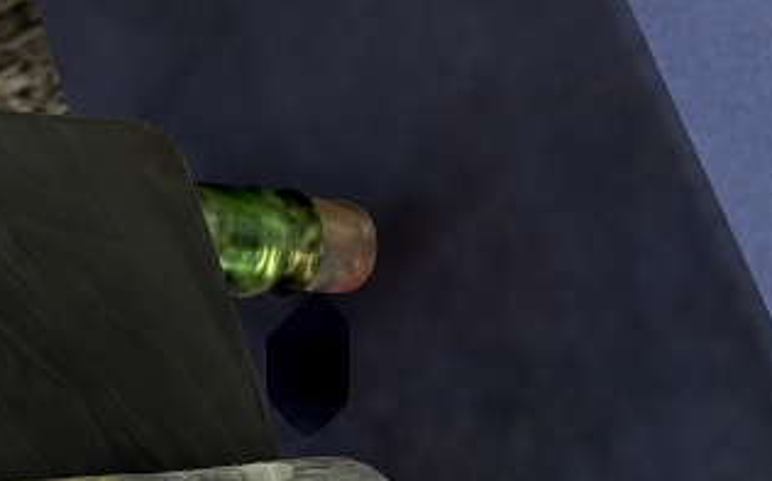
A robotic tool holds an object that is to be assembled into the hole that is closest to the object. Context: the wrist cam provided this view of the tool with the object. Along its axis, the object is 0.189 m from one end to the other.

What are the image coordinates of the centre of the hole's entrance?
[306, 360]
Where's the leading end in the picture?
[352, 247]
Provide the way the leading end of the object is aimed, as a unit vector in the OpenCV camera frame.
[0.79, 0.06, 0.61]
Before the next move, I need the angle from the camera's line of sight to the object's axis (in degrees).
50.4°
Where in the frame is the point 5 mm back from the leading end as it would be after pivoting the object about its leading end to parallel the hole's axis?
[294, 243]
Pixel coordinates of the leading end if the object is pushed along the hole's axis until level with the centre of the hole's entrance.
[385, 250]
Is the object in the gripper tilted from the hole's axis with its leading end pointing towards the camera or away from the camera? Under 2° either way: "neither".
neither
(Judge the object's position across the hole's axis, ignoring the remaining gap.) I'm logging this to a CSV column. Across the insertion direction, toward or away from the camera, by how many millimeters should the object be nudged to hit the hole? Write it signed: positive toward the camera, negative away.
-8
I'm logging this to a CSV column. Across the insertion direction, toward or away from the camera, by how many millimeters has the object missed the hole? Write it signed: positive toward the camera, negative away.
8
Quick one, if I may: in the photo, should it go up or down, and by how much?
Down, 8 mm
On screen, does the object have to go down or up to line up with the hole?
Down
